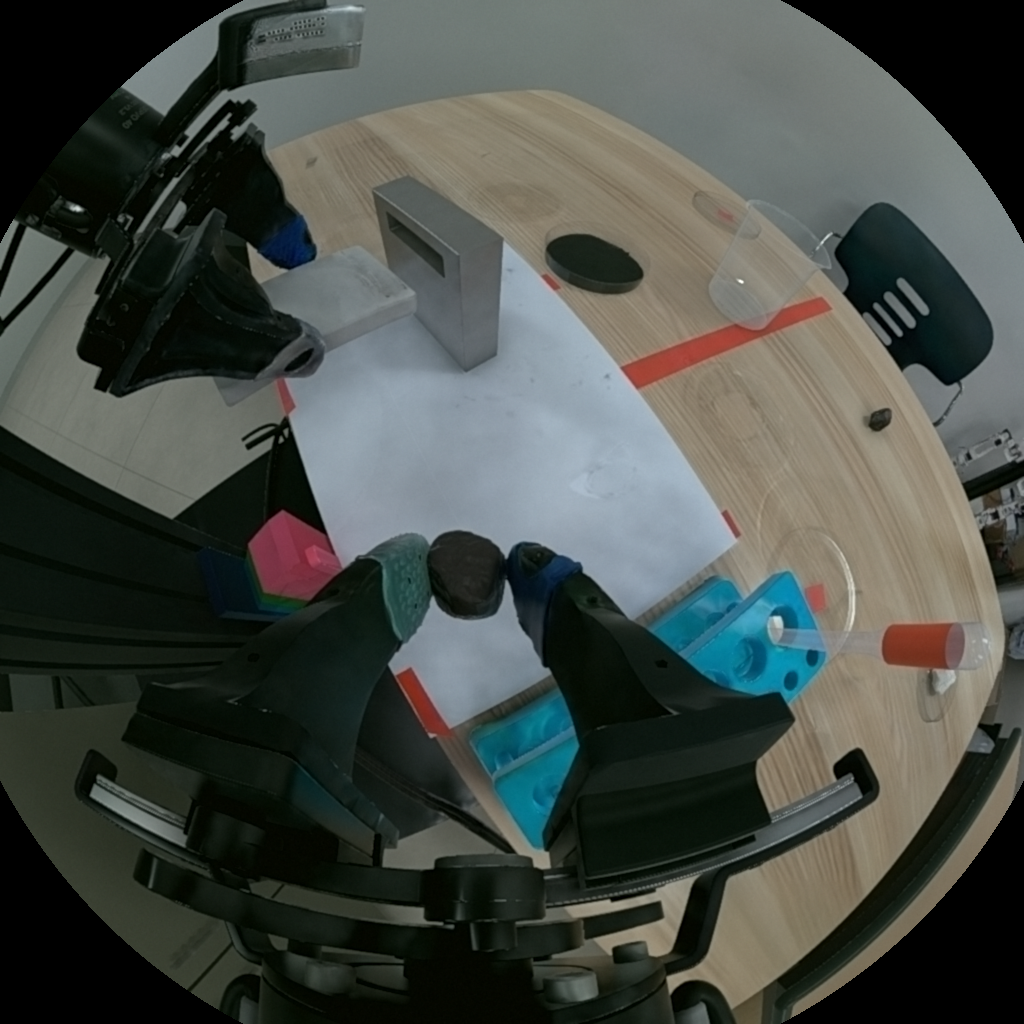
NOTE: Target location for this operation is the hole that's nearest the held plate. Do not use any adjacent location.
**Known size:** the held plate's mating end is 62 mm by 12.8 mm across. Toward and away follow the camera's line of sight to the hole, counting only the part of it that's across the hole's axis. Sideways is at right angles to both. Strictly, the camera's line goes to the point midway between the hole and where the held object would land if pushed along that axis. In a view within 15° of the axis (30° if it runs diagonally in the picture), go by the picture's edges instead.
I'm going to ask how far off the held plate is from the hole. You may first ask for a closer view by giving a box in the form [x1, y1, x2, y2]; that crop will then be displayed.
[290, 170, 560, 440]
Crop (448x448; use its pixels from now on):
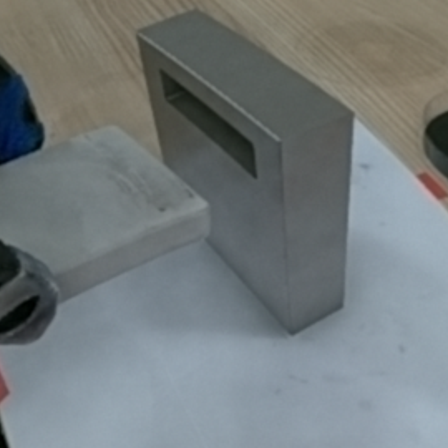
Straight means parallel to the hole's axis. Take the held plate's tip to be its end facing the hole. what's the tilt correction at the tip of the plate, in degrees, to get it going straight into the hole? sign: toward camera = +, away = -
+11°
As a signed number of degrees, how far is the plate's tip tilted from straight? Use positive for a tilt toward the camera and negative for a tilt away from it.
-11°
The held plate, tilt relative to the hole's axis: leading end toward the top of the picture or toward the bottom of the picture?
Down
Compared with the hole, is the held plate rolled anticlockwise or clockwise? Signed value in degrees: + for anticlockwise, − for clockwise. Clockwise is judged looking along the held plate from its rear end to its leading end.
-1
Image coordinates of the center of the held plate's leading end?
[161, 174]
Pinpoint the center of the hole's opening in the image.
[204, 118]
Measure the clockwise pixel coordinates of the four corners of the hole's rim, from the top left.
[158, 66], [254, 143], [257, 181], [165, 99]
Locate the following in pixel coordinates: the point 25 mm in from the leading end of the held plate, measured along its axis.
[92, 200]
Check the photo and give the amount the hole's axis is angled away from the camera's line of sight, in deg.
70°
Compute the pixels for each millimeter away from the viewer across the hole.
1.0
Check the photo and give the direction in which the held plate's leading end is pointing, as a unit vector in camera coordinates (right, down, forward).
[0.71, -0.55, 0.43]
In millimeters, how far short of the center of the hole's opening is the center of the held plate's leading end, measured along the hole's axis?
21 mm
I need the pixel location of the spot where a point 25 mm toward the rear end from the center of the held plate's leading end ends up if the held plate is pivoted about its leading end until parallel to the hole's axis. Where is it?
[92, 210]
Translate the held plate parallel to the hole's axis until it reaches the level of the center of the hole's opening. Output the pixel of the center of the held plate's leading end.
[218, 147]
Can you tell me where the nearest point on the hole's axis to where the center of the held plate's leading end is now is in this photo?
[146, 144]
